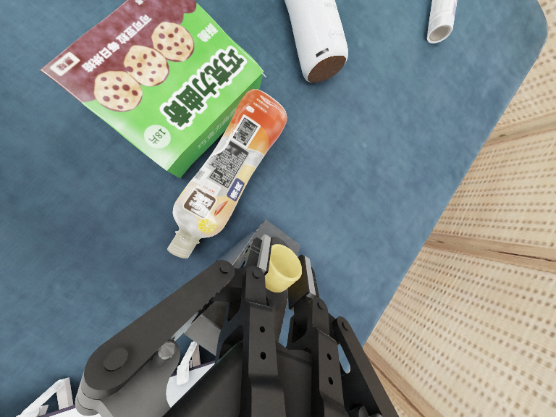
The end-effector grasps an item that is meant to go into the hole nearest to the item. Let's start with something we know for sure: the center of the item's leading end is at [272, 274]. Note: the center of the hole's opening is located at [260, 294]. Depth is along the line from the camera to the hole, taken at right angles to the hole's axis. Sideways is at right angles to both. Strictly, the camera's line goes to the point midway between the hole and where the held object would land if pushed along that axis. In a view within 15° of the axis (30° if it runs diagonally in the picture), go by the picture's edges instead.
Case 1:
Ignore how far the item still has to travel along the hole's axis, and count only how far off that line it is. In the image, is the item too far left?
Yes
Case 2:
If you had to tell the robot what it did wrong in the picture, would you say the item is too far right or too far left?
I'd say it's too far left.
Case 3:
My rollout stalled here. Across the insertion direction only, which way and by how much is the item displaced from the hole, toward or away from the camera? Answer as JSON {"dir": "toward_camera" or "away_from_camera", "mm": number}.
{"dir": "away_from_camera", "mm": 5}
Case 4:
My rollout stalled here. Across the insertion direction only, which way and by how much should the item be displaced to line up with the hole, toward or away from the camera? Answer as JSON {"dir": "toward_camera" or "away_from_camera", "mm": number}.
{"dir": "toward_camera", "mm": 5}
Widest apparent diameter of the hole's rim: 41 px
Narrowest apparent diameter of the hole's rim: 31 px
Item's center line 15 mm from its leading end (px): [282, 263]
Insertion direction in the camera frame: [-0.55, 0.71, 0.43]
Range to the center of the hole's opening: 16.4 cm
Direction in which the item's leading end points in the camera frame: [-0.54, 0.69, 0.48]
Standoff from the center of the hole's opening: 20 mm
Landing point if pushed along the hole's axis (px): [259, 287]
